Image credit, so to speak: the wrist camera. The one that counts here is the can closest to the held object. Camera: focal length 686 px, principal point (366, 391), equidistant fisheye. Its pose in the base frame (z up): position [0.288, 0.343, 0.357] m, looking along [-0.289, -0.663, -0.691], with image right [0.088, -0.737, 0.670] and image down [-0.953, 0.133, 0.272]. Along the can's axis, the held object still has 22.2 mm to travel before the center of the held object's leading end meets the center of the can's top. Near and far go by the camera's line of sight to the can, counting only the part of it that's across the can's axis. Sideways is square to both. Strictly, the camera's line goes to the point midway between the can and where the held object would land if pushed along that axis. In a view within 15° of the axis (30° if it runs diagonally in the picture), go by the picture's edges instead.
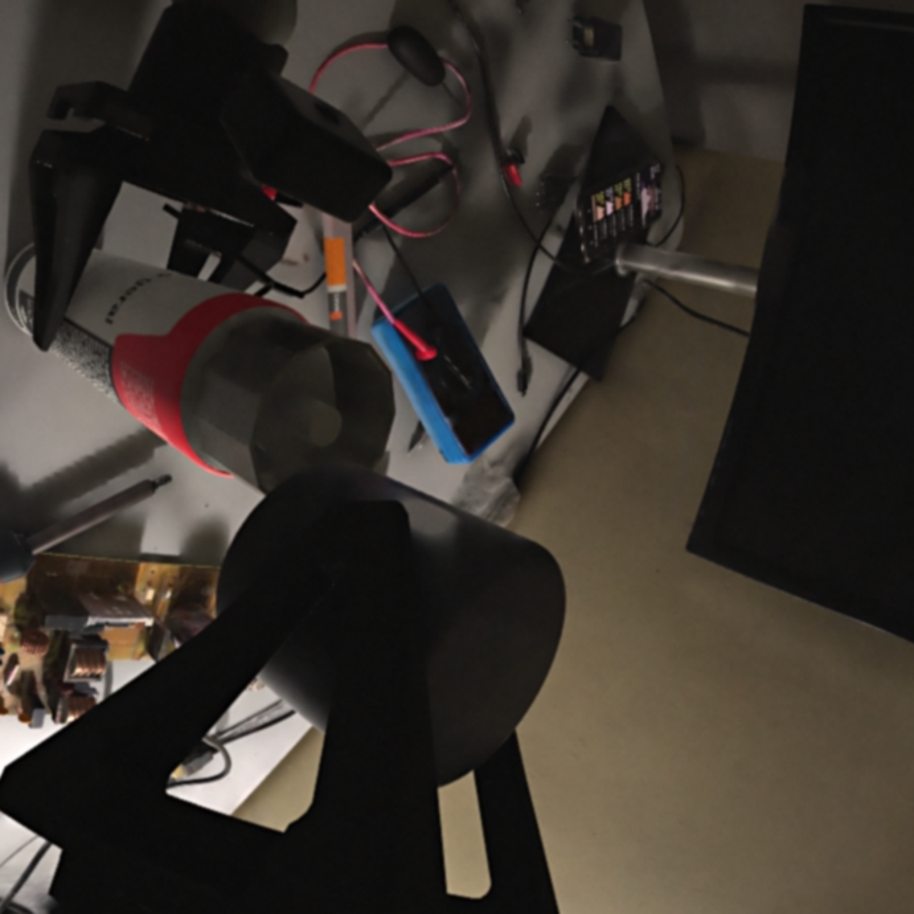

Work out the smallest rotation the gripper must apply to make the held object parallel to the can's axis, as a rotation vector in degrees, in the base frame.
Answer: [1, -4, 0]
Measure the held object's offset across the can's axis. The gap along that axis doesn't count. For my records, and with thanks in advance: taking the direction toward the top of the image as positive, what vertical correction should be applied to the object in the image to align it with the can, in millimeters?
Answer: +31 mm
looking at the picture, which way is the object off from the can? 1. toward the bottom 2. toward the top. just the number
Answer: 1
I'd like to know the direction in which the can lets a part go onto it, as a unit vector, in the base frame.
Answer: [0.00, 0.00, -1.00]
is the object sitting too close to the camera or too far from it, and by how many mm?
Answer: too close to the camera, 1 mm
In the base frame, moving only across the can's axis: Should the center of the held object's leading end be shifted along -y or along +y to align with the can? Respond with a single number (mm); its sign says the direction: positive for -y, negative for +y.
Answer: 19
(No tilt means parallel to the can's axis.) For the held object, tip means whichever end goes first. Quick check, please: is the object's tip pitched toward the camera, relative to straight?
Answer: No
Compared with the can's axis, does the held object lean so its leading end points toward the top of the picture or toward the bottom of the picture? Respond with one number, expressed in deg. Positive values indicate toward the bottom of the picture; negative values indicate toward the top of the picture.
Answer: 3
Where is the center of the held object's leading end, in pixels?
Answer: (318, 574)
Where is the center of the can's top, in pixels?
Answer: (329, 428)
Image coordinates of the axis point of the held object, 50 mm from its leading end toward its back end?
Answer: (490, 678)
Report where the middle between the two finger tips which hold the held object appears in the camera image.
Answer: (425, 581)
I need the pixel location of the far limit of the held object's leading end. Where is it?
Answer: (383, 603)
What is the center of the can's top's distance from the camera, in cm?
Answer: 17.3 cm
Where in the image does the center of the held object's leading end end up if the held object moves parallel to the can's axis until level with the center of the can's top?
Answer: (262, 534)
